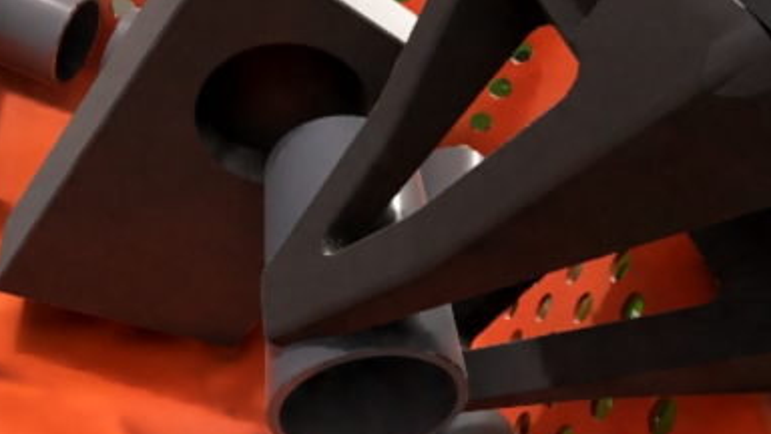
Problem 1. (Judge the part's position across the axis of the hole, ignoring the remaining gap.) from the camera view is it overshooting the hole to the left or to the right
to the right

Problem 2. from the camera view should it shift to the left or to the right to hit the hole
to the left

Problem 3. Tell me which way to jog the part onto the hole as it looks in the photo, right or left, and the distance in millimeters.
Left, 8 millimeters

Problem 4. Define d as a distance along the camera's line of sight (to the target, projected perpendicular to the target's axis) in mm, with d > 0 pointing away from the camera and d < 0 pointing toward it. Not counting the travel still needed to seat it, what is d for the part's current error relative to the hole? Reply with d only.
12

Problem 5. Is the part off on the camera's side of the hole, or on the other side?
the other side

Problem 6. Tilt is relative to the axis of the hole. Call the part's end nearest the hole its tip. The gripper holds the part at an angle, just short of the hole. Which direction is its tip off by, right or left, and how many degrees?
Right, 5 degrees
